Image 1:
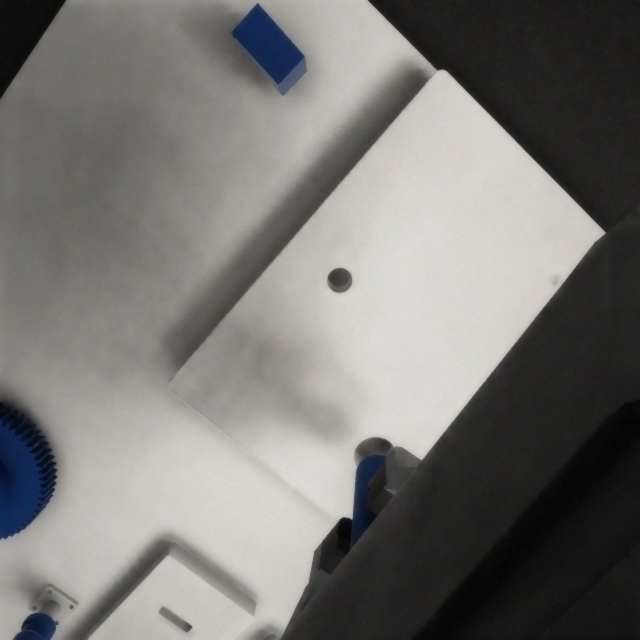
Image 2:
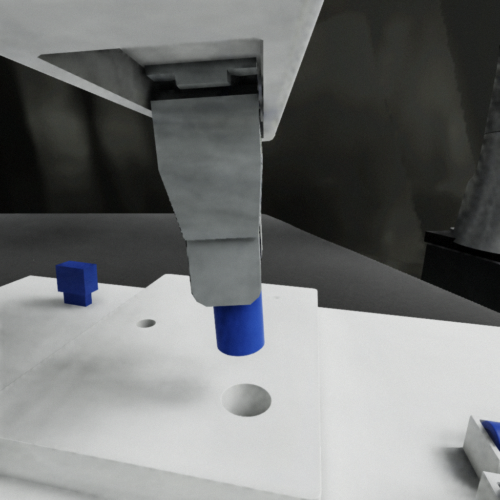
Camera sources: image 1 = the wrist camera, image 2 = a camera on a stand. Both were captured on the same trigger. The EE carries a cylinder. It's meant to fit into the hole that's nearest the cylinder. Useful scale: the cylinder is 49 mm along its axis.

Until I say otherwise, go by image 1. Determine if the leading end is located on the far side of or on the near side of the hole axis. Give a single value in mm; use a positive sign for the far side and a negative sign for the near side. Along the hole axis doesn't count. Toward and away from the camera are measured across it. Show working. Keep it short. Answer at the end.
Image 1: leading end at (377,474), hole at (375,456)
Image 2: leading end at (240,344), hole at (246,398)
Let g be the gap along the axis, d the offset away from image 1's camera, and s the offset to the right in image 1
s ≈ -0.2 mm
In image 1 it looks 6.3 mm out along the axis: 0.5 g + 0.87 d = 6.3
In image 2 it looks 16.5 mm out along the axis: 0.8 g - 0.44 d + 0.41 s = 16.5
Solving: g = 18.8 mm, d = -3.5 mm
Answer: -3.5
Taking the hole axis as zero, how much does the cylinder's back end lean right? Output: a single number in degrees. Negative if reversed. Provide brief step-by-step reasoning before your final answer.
Leading end at (377,474)
10 mm back along its center line: (378,489)
If it were straight, that would be at (380,490)
The difference has a component of 2.3 px left
At about 2.95 px/mm, that's 2.3 / 2.95 = 0.8 mm
Its back end leans asin(0.8 / 10) = 5° that way, so its leading end points right
Answer: -5
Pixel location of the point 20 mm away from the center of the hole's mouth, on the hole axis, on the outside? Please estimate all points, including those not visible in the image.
(380,485)
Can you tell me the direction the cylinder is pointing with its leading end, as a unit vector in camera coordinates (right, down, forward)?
[0.11, -0.18, 0.98]
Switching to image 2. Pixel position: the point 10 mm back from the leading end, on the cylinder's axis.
(238,316)
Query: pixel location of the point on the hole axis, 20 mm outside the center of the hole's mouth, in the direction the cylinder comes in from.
(248,345)
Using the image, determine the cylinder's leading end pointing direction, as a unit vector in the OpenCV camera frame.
[0.06, 0.97, 0.24]
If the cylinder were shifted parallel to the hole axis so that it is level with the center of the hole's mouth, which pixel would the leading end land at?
(239,393)
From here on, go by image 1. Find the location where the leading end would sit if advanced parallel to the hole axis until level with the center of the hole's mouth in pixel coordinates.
(373,448)
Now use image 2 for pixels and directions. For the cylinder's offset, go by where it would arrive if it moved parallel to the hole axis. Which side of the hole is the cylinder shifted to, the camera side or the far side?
The far side, 2.5 mm.
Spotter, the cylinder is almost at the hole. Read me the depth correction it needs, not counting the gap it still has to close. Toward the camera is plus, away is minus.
+2.5 mm
